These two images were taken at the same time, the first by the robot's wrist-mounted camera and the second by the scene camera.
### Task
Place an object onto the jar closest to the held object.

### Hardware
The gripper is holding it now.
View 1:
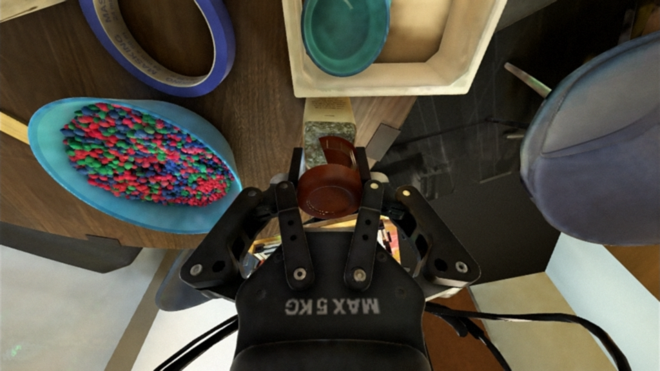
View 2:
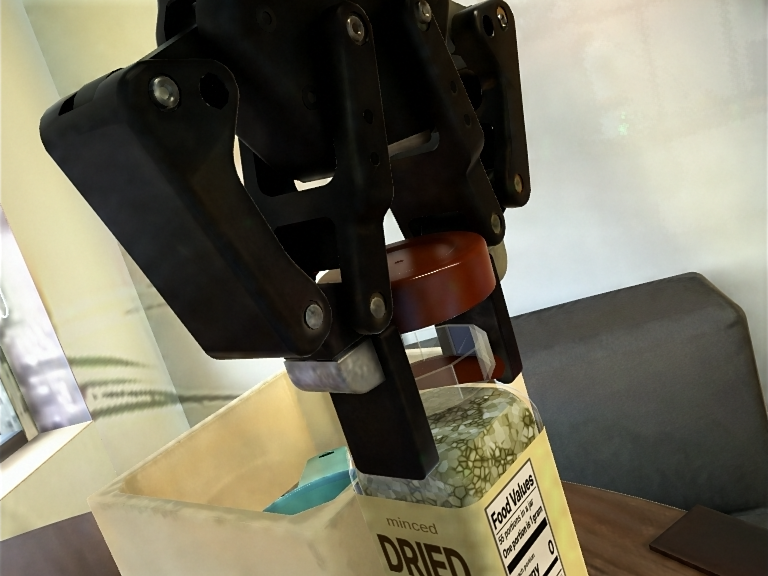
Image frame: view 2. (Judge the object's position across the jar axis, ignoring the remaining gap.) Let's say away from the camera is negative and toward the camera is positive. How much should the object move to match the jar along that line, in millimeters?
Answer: -3 mm
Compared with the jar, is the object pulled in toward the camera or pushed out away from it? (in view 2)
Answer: Pulled in
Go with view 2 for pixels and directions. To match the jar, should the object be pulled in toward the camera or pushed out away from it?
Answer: Pushed out
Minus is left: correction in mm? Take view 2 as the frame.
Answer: -3 mm
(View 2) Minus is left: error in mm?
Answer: 3 mm
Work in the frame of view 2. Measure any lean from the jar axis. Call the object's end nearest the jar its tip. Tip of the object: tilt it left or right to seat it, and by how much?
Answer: Right by 2°
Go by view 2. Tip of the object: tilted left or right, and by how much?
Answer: Left by 2°
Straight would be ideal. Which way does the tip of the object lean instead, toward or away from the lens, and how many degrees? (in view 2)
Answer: Away from the lens, 3°
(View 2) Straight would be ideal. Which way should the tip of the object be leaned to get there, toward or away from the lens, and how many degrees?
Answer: Toward the lens, 3°
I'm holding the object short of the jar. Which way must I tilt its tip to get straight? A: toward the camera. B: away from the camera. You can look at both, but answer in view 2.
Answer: A
